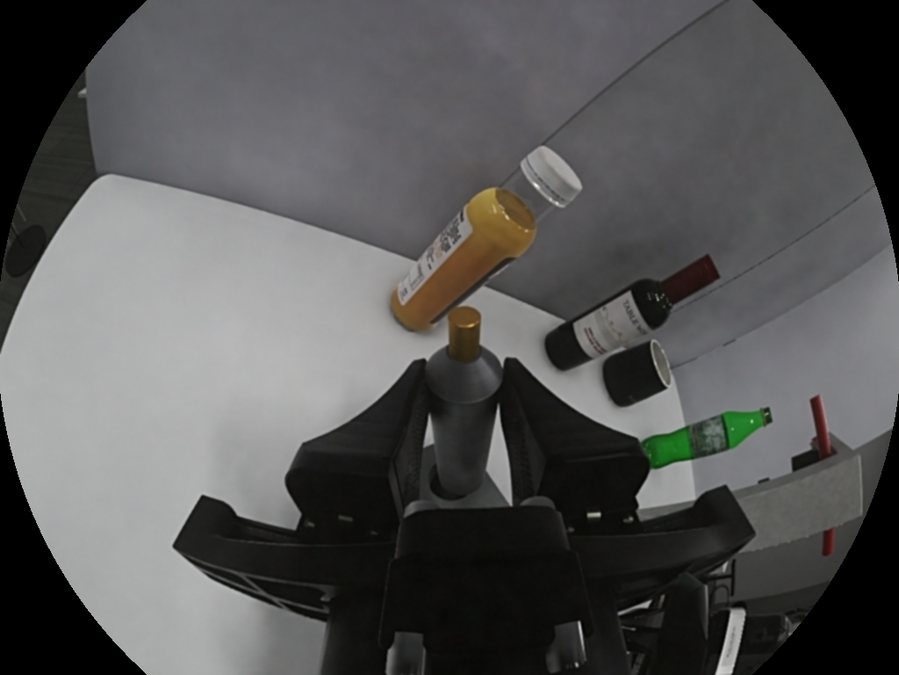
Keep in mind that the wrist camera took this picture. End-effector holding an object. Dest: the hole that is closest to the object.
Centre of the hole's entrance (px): [451, 478]
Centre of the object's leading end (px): [461, 474]
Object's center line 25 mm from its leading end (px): [462, 458]
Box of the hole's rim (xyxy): [427, 457, 474, 500]
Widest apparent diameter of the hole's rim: 47 px
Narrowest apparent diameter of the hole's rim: 43 px
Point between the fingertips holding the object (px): [462, 378]
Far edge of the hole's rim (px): [451, 457]
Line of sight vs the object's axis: 21.6°
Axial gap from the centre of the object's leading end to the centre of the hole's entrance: 0.9 mm
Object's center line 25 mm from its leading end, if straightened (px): [462, 458]
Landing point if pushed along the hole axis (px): [461, 475]
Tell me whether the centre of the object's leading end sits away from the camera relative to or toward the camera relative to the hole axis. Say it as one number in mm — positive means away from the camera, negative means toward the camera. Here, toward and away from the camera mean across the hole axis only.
2.1
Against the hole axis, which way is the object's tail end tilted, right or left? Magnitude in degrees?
0.0°
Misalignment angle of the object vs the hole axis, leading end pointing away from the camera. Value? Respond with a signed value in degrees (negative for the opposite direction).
-0.6
